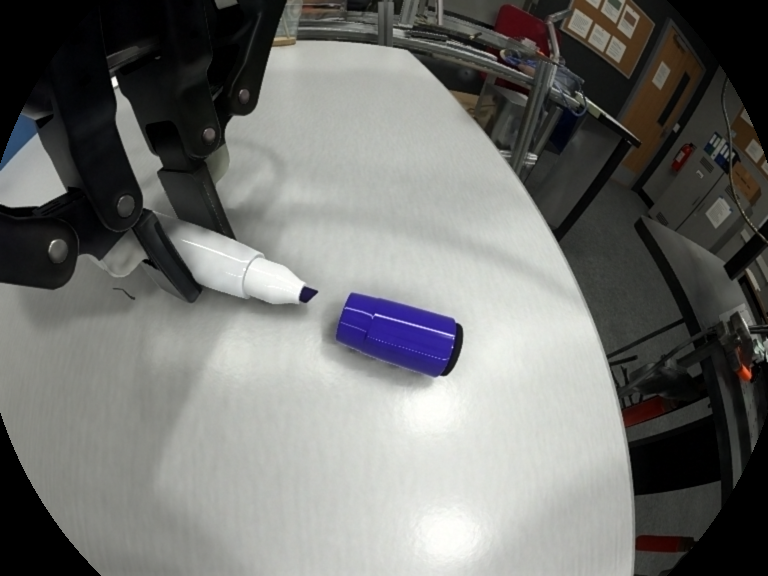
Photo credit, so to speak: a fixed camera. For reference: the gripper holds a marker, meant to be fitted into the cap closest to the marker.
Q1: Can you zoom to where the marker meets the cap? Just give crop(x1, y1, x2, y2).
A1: crop(220, 230, 400, 410)
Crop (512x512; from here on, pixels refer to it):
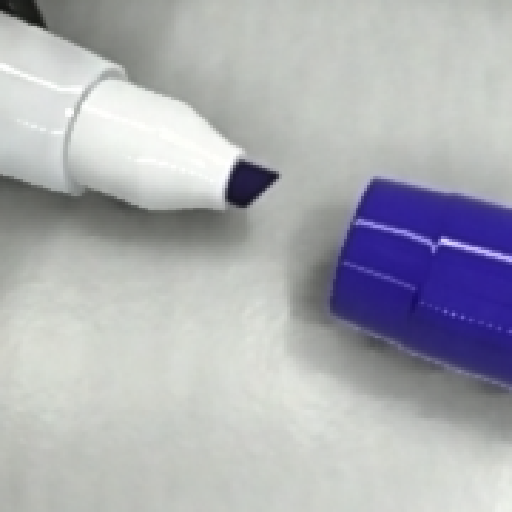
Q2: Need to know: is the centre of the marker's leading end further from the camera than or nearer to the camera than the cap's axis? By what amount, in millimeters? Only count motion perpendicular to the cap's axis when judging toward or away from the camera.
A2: Hard to tell from this view: probably between 0.0 mm and 11.0 mm further. I'd look again from closer, or from another side.
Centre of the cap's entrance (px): [351, 246]
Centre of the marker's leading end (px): [276, 186]
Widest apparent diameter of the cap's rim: 126 px
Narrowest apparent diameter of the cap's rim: 14 px
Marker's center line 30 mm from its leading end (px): [39, 100]
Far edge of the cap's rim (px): [358, 246]
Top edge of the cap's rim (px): [371, 185]
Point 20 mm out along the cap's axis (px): [169, 183]
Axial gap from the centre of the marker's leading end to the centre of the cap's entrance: 9.7 mm
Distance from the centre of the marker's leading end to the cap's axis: 4.3 mm
